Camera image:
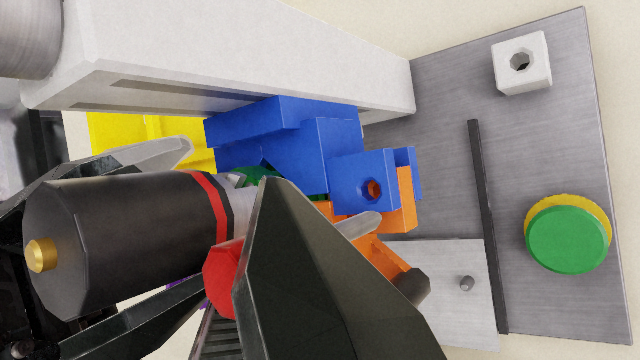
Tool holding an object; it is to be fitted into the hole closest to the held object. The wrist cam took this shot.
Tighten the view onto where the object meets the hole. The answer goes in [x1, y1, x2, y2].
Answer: [350, 160, 460, 270]
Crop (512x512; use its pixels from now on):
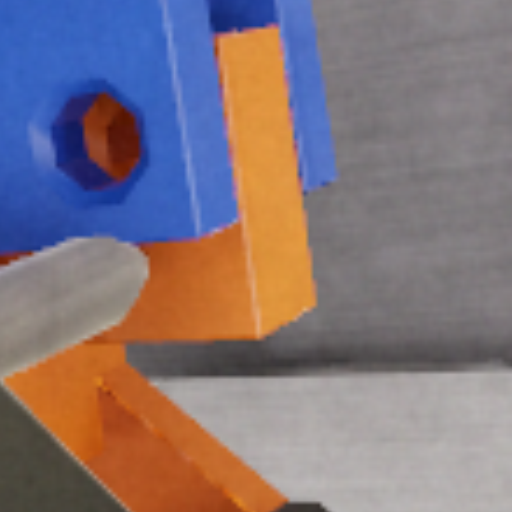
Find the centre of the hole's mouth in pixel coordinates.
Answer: [88, 143]
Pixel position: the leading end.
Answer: [133, 264]
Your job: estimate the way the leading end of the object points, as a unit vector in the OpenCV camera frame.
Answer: [0.61, -0.14, 0.78]
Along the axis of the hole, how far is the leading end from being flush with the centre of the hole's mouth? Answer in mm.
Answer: 8 mm
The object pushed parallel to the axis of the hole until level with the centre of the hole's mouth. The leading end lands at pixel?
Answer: [176, 245]
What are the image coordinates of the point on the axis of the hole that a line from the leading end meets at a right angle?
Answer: [42, 155]
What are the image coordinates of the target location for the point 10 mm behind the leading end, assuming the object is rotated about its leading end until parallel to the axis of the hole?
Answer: [68, 291]
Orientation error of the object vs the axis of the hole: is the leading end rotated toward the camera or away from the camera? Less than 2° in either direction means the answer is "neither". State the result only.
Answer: toward
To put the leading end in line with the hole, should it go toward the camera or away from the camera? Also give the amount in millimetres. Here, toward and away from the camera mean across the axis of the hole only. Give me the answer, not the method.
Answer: away, 4 mm
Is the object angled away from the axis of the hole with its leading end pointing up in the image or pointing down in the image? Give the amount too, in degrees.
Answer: up, 1°
